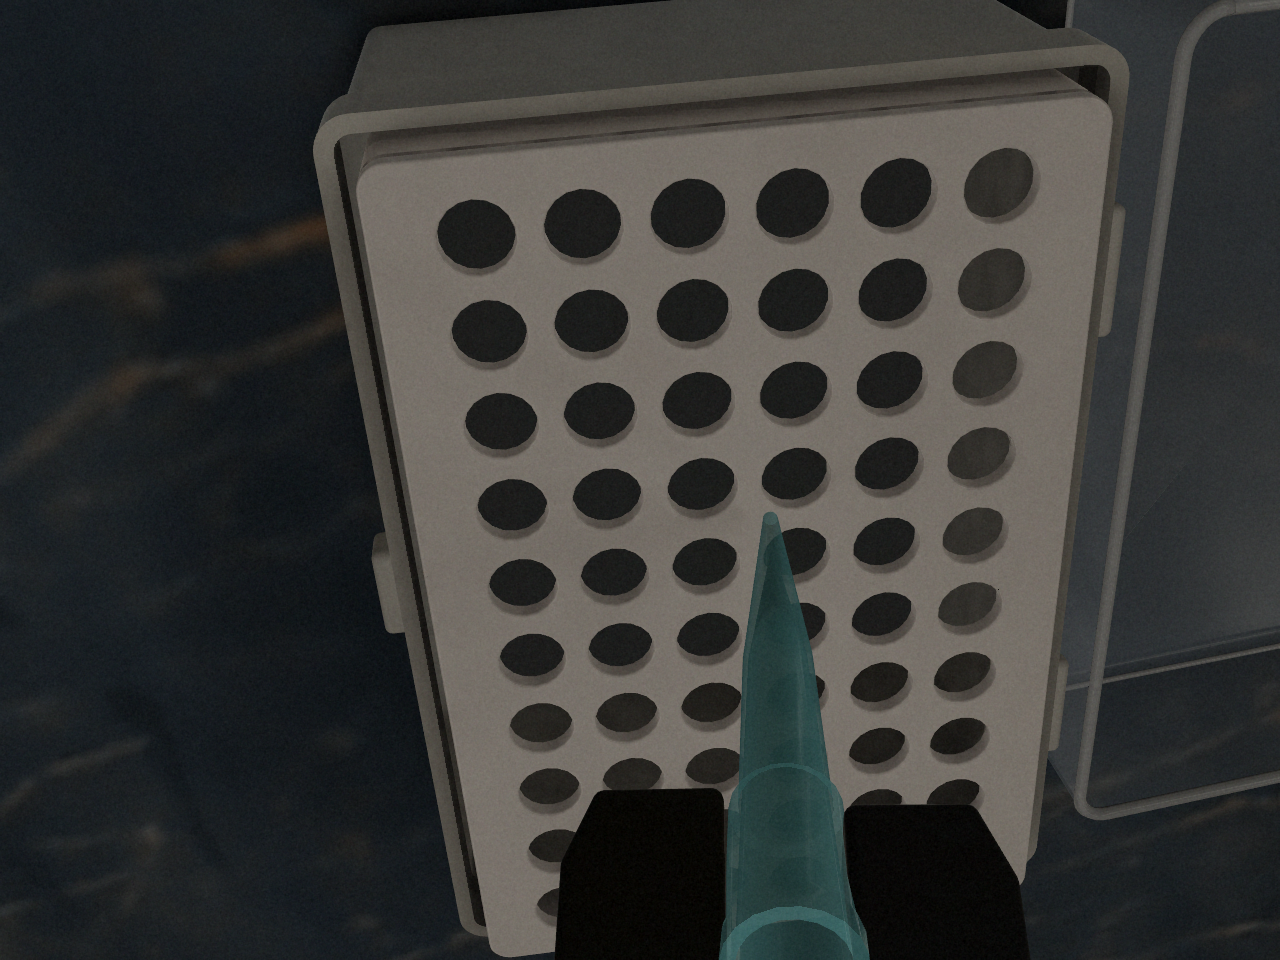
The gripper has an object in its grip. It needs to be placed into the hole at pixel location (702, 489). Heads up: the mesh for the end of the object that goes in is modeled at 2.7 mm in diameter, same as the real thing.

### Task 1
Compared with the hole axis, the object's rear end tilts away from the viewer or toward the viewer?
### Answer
toward
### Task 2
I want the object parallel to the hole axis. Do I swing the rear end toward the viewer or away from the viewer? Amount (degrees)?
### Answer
away, 11°
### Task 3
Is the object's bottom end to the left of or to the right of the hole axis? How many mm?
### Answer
right, 6.1 mm
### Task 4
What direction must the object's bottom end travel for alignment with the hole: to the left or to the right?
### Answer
left
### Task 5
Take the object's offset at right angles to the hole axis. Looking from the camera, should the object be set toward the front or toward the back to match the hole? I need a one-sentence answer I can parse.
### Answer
It should be set toward the front.
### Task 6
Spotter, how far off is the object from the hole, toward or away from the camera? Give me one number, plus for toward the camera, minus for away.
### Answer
-3.6 mm
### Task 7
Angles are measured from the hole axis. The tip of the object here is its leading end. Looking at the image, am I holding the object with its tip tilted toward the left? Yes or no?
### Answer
No
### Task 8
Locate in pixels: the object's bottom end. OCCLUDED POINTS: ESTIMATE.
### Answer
(770, 518)
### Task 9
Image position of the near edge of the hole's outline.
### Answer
(692, 460)
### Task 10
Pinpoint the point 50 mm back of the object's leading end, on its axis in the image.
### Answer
(784, 783)
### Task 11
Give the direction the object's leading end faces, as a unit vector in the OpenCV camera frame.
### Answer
[0.07, -0.37, 0.93]
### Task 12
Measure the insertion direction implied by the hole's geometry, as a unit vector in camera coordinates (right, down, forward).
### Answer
[-0.11, -0.50, 0.86]
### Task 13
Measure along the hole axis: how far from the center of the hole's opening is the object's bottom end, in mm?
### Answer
4.1 mm
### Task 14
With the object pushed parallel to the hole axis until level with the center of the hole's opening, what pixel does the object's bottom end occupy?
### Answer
(763, 498)
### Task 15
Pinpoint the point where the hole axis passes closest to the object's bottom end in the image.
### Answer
(708, 508)
